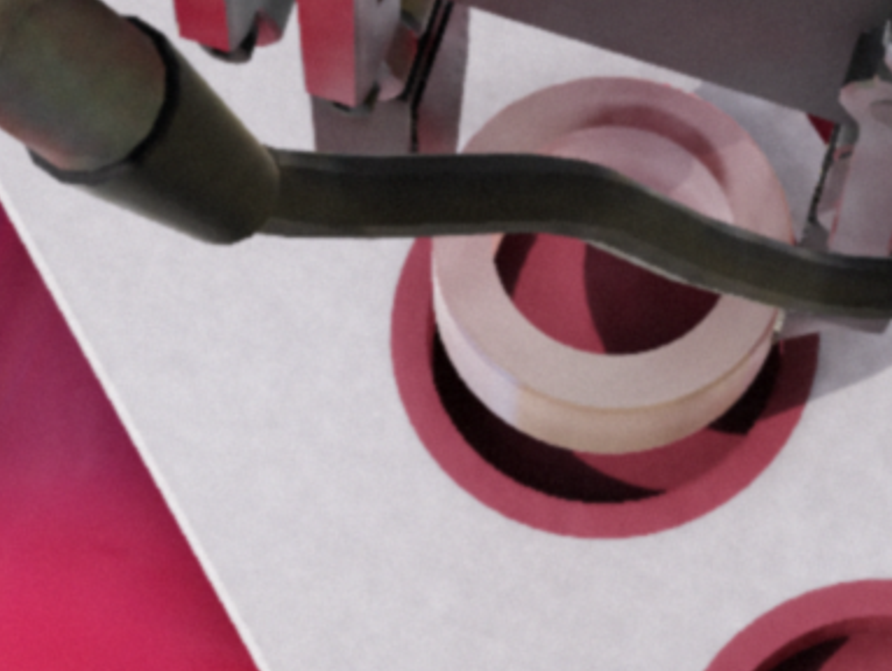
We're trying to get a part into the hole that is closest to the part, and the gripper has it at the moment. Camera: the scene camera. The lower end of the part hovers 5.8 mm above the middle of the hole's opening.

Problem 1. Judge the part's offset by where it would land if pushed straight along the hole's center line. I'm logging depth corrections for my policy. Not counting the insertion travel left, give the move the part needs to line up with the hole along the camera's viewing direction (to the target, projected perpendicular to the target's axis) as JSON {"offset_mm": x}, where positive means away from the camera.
{"offset_mm": -3.5}

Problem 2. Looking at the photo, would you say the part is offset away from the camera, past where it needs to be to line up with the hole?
Yes

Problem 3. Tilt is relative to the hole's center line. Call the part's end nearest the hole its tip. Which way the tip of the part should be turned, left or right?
It should be turned to the right.

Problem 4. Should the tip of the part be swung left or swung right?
It should be swung right.
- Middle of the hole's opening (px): (604, 330)
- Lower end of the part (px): (606, 288)
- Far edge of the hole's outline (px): (591, 163)
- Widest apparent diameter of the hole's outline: 357 px
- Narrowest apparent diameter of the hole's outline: 338 px
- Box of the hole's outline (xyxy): [426, 162, 782, 503]
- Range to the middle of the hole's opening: 39.8 cm
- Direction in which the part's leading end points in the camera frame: [-0.04, 0.33, 0.94]
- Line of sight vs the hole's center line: 17 degrees
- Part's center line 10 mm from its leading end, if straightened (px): (604, 262)
